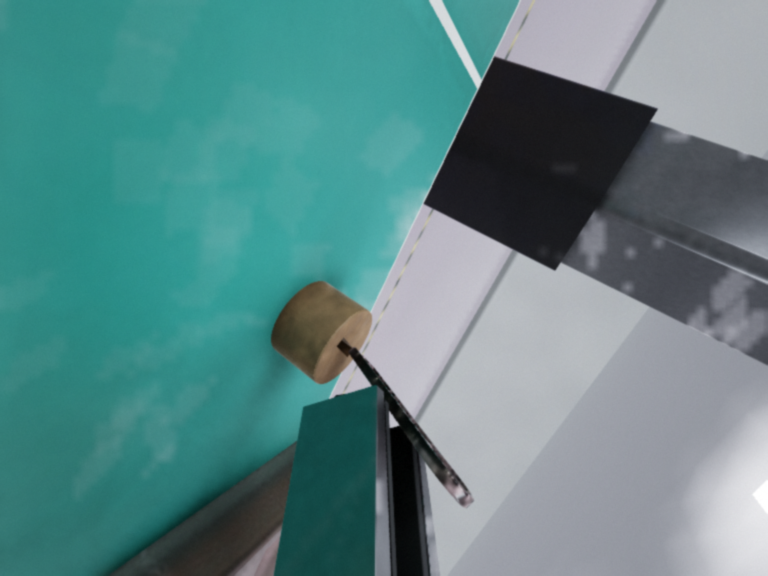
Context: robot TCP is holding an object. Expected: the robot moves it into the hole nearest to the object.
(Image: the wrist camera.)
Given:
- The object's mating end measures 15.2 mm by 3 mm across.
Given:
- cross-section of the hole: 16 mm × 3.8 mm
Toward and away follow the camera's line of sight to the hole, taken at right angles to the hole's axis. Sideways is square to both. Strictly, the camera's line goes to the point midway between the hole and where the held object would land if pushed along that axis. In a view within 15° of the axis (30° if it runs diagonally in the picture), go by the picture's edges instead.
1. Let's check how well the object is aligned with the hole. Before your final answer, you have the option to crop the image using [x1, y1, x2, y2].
[280, 290, 520, 530]
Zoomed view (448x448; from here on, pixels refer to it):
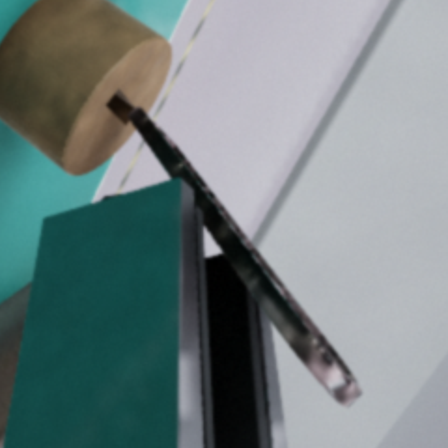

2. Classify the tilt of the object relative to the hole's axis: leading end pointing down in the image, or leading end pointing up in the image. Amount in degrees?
12° up

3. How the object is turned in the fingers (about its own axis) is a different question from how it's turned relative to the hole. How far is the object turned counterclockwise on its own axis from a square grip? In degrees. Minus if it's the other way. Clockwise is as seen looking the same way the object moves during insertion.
-1

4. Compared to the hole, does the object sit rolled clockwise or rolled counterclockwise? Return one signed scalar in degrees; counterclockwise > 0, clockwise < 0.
-1

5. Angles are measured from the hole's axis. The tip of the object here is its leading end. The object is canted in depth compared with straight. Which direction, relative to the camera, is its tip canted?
Away from the camera

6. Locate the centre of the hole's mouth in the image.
(122, 107)

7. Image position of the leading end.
(152, 131)

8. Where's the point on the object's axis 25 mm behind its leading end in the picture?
(221, 223)

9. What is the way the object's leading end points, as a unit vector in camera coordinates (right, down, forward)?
[-0.48, -0.43, 0.77]

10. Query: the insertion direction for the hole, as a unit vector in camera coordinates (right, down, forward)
[-0.80, -0.50, 0.34]

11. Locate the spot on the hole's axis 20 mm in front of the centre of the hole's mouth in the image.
(207, 170)

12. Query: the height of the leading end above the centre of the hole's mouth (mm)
7.6

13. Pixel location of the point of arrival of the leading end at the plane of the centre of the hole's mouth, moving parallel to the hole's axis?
(121, 108)

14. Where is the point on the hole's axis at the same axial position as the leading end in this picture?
(153, 130)
